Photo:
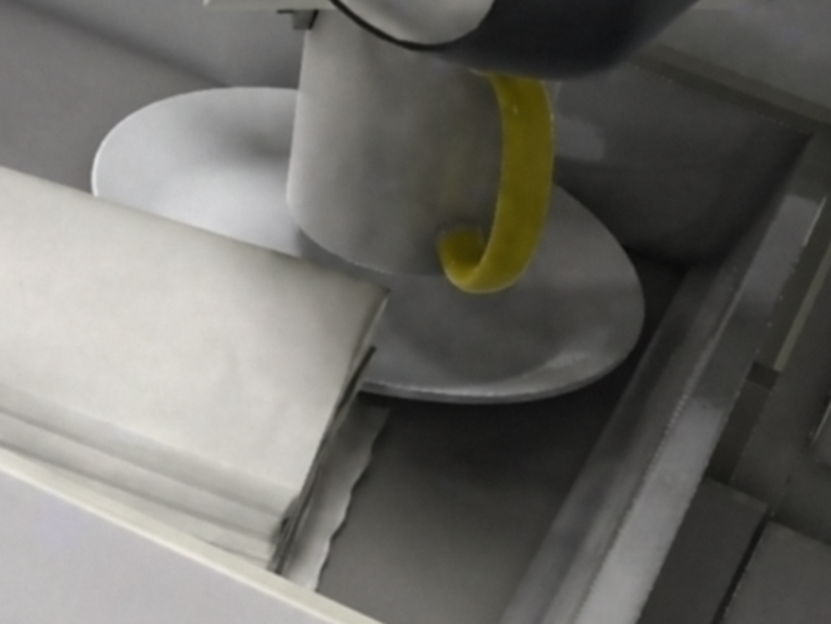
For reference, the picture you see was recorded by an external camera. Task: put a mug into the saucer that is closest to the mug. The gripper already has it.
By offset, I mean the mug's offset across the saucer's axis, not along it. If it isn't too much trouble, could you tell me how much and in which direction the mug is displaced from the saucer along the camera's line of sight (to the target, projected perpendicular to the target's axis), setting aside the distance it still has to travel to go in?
2.1 mm toward the camera

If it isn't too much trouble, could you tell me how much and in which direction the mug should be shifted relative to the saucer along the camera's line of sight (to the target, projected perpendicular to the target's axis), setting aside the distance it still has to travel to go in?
2.1 mm away from the camera

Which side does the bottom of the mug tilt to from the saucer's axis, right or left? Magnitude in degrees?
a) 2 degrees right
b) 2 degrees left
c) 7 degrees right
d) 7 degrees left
c

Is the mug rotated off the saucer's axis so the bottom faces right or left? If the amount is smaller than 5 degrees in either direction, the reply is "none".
Right

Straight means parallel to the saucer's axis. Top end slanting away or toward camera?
toward

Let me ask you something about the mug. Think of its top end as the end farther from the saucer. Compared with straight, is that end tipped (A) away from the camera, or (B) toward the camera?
B

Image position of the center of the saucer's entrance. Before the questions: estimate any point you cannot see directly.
(370, 228)

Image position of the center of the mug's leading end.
(406, 209)

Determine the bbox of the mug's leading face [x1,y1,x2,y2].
[287, 144, 526, 279]

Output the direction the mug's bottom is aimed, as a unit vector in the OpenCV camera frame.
[-0.06, 0.78, 0.62]

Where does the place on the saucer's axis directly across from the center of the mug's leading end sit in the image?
(380, 198)

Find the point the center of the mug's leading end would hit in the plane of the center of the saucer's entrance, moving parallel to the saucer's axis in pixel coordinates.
(396, 240)

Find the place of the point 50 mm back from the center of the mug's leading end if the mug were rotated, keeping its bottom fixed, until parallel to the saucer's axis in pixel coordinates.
(451, 76)
